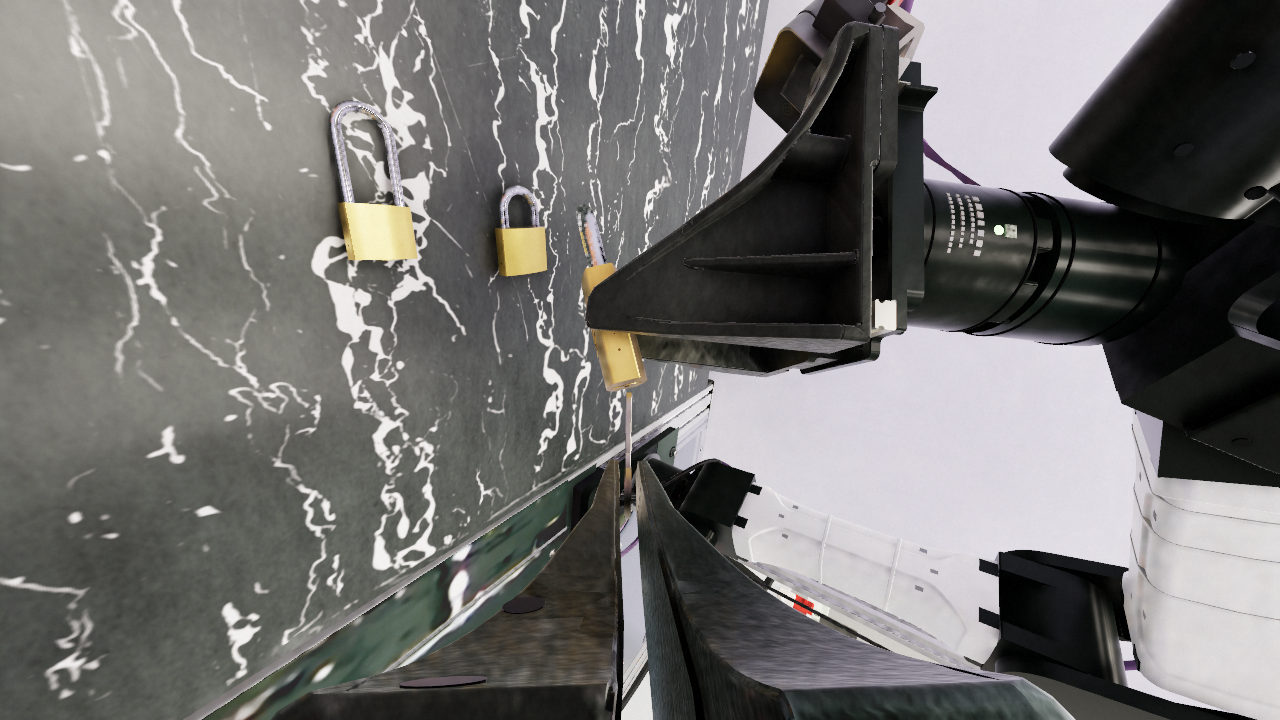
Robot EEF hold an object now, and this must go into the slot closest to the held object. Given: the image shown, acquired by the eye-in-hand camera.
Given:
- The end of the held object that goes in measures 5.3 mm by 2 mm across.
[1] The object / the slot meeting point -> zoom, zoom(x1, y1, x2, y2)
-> zoom(550, 360, 700, 510)
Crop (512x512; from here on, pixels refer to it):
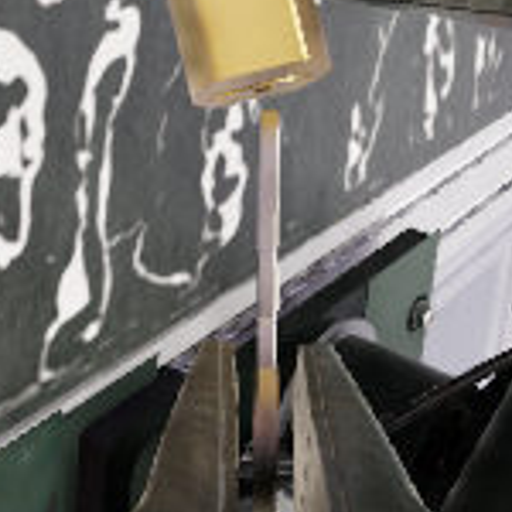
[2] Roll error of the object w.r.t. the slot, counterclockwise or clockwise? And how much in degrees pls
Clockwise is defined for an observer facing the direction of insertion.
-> Can't tell exactly from this view: probably between 16 degrees clockwise and 16 degrees counterclockwise. A closer look or another angle would help.
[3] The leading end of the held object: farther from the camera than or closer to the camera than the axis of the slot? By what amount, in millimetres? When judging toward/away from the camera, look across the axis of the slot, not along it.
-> Unclear from this view: probably between 34.0 mm closer and 5.0 mm closer. A closer look or another angle would help.
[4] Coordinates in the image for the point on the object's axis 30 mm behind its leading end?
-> (265,415)
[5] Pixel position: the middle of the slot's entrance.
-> (262,89)
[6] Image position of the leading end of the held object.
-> (269,111)
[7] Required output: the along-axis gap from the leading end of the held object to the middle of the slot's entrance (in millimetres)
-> 2.9 mm
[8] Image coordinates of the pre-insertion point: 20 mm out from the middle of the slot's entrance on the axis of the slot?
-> (307,269)
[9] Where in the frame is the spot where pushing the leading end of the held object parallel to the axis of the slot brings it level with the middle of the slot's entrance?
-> (263,84)
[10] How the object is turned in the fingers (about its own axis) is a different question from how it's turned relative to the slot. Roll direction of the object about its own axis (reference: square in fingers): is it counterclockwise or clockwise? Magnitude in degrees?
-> Unclear from this view: probably between 4 degrees clockwise and 28 degrees counterclockwise. A closer look or another angle would help.
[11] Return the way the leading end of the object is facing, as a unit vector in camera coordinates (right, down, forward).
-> [0.01, -0.99, 0.17]
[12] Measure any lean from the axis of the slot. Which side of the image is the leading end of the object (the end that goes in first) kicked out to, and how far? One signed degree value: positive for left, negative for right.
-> -15°
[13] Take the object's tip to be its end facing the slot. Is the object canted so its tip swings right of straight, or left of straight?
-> Right
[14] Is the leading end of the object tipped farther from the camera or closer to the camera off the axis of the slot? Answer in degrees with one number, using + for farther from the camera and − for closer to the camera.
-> +3
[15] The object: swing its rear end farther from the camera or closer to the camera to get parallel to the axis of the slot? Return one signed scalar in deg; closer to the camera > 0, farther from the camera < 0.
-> -3
